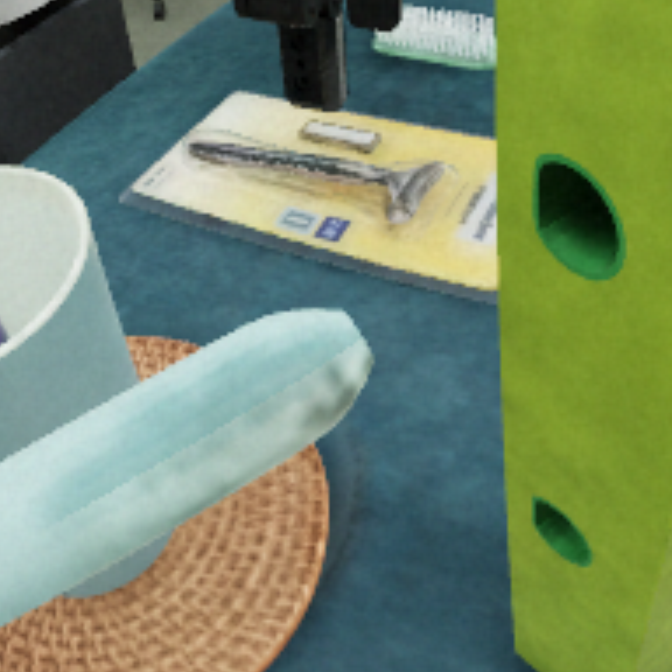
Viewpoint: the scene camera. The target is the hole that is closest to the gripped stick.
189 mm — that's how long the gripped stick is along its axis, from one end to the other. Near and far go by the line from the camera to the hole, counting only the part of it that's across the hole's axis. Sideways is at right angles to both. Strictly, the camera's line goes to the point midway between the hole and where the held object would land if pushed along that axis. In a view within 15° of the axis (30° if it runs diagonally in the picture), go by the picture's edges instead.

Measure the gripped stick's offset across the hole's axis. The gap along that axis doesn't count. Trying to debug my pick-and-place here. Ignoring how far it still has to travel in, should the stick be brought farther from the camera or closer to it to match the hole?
Closer
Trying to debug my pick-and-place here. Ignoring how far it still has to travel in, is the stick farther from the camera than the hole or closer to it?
Farther
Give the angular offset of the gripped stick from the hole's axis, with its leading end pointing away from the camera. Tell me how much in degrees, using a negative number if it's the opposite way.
-10.3
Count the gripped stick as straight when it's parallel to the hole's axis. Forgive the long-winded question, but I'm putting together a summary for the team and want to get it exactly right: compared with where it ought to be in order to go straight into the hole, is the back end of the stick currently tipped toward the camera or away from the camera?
Away
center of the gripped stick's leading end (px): (357, 337)
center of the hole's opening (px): (572, 218)
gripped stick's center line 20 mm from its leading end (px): (203, 428)
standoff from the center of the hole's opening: 29.7 mm
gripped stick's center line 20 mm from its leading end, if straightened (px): (204, 427)
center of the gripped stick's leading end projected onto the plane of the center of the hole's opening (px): (549, 220)
